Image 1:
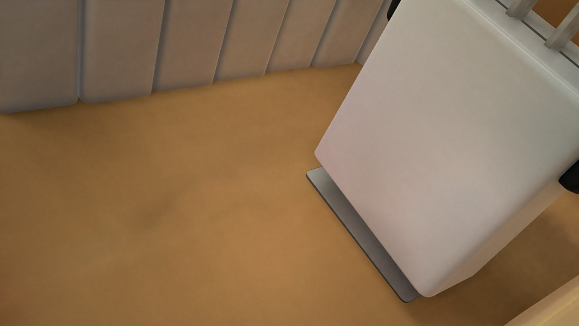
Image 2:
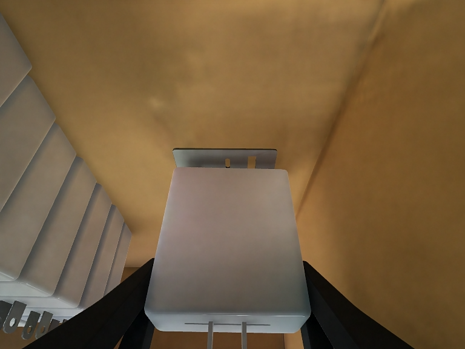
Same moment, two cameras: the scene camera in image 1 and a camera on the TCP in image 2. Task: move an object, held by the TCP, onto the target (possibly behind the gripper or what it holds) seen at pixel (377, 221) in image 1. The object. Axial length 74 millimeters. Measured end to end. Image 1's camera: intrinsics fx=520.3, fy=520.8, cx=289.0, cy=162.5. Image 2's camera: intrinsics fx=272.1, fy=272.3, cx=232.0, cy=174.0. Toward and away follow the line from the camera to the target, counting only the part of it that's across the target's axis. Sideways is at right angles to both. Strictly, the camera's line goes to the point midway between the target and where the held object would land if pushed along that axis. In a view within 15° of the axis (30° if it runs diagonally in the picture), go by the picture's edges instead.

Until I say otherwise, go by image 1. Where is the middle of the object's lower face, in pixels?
(392, 209)
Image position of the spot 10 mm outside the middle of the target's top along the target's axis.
(391, 201)
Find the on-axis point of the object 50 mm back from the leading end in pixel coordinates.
(499, 74)
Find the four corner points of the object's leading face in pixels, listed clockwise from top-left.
(310, 150), (368, 139), (479, 272), (423, 301)
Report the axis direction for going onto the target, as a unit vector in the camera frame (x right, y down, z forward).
[-0.30, 0.66, 0.69]
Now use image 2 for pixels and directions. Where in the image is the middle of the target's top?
(225, 164)
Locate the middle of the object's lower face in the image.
(230, 185)
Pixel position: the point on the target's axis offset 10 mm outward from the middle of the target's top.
(224, 180)
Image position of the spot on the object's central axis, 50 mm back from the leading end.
(228, 288)
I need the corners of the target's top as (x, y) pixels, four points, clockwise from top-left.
(171, 149), (278, 149), (272, 178), (179, 177)
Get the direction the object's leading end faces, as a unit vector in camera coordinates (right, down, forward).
[0.01, -0.74, 0.67]
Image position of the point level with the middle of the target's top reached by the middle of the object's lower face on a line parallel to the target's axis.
(230, 168)
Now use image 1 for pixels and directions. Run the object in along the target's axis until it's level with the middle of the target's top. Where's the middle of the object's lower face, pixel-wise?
(376, 231)
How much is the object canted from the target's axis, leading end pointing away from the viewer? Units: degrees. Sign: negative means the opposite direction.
-4.7
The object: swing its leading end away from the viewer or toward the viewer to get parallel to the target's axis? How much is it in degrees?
Away, 4.7°
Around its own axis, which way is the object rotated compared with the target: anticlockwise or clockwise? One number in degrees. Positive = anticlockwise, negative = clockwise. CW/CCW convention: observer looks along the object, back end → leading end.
-1.4
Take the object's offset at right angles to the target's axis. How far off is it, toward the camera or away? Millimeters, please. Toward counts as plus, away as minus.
+3.6 mm
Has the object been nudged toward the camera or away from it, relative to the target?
Toward it
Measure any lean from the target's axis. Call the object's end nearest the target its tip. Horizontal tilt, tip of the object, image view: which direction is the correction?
Right
